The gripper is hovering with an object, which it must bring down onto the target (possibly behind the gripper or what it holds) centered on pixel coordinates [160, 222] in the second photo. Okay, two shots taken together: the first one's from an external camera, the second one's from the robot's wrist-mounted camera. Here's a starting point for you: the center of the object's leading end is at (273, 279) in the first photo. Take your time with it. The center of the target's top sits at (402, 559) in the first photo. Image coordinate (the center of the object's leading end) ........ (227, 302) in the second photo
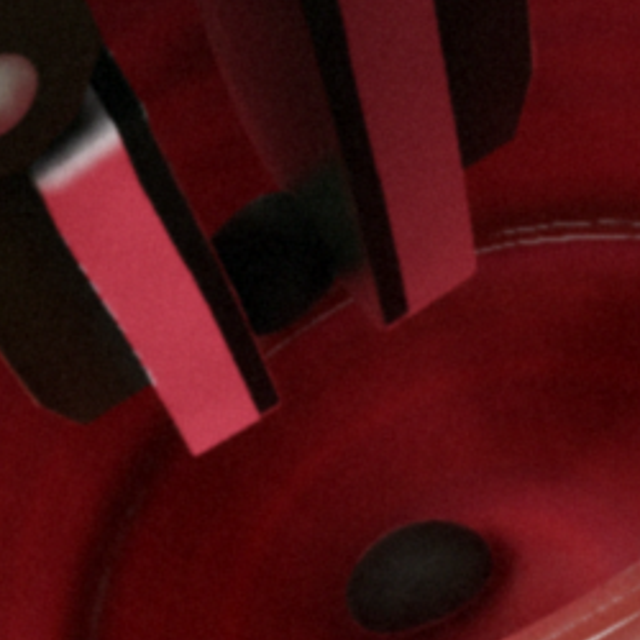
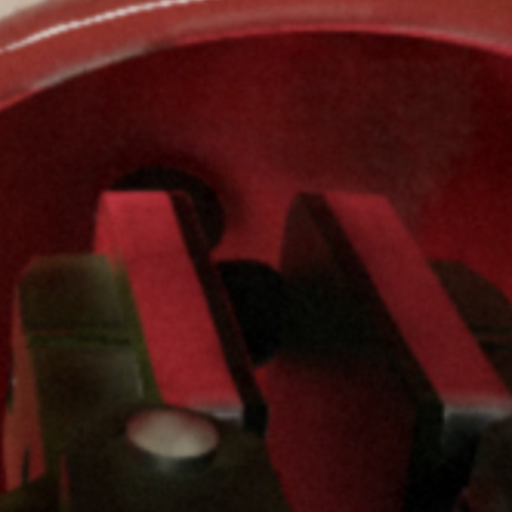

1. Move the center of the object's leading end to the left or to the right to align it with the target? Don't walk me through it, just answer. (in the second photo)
left
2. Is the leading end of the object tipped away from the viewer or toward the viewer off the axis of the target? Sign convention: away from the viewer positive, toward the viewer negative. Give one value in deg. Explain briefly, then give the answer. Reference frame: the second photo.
Leading end at (227, 302)
10 mm back along its center line: (241, 362)
If it were straight, that would be at (239, 351)
The difference has a component of 11.0 px away from the viewer
At about 12.53 px/mm, that's 11.0 / 12.53 = 0.9 mm
Its tail end leans asin(0.9 / 10) = 5° that way, so its leading end points toward the viewer
So: -5
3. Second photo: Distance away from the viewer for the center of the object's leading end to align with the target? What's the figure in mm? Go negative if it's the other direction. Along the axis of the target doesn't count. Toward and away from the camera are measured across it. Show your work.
The second photo: leading end at (227, 302), target at (160, 222)
The first photo: leading end at (273, 279), target at (402, 559)
Let g be the gap along the axis, d the offset away from the second photo's camera, and s the offset to the right in the second photo
s ≈ 4.0 mm
In the second photo it looks 7.1 mm out along the axis: 0.33 g + 0.94 d - 0.03 s = 7.1
In the first photo it looks 21.6 mm out along the axis: 0.49 g - 0.83 d + 0.27 s = 21.6
Solving: g = 34.4 mm, d = -4.4 mm
So: 4.4
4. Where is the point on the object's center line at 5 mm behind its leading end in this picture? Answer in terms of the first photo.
(254, 242)
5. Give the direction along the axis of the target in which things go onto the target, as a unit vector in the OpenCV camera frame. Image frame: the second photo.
[0.05, -0.38, 0.92]
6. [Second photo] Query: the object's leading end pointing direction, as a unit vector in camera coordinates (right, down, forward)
[0.04, -0.46, 0.89]
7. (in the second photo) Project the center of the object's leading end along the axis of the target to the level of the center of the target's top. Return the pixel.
(192, 167)
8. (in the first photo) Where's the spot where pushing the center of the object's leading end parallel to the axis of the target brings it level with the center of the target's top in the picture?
(399, 496)
